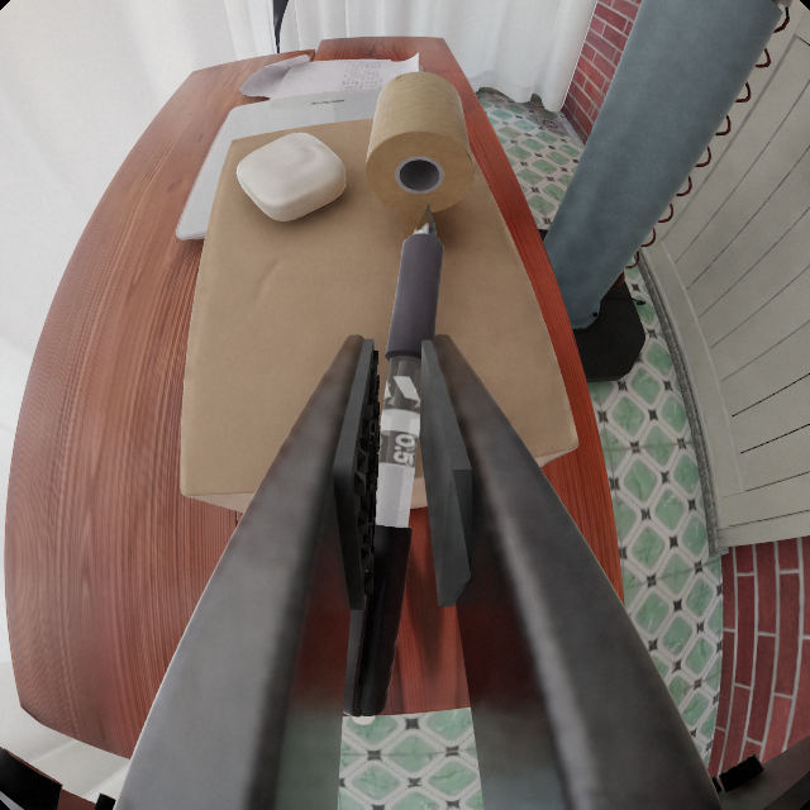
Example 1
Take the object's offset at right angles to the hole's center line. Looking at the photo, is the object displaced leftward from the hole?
No
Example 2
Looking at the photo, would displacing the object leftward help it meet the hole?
Yes
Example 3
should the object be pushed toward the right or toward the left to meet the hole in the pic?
toward the left
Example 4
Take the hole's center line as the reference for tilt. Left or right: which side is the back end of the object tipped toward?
Left
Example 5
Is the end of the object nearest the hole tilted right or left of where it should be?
right
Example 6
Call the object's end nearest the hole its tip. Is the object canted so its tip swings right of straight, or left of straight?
Right
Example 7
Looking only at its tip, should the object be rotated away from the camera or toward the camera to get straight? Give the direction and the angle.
Away from the camera, 6°
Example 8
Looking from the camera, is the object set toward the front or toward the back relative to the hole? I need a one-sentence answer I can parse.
It is set toward the back.
